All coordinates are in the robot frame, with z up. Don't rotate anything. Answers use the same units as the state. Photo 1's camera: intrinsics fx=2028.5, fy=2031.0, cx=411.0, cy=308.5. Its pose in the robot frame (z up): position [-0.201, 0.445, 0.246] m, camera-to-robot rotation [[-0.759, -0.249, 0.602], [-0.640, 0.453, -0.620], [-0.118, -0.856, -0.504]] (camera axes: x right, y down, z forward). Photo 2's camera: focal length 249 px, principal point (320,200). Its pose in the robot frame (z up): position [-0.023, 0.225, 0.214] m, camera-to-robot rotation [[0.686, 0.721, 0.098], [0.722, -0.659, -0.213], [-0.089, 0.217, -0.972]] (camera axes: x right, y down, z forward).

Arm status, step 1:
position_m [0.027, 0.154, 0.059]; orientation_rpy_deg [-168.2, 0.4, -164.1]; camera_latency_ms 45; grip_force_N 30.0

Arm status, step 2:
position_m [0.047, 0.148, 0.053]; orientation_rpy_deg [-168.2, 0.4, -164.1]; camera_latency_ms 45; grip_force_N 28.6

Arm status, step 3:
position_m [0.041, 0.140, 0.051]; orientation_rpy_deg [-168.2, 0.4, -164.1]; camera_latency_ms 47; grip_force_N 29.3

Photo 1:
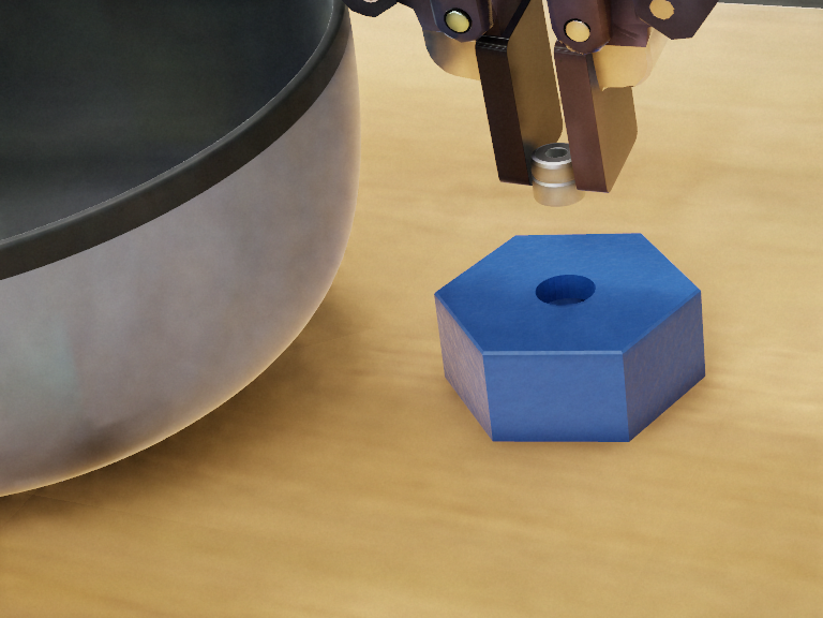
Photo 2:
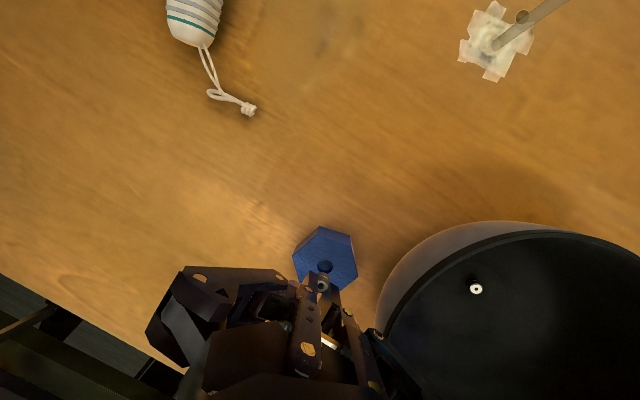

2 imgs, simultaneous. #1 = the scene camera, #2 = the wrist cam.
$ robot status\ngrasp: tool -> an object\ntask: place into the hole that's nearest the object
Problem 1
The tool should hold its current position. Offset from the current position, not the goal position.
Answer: [0.000, 0.000, 0.000]
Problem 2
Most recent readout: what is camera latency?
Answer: 47 ms
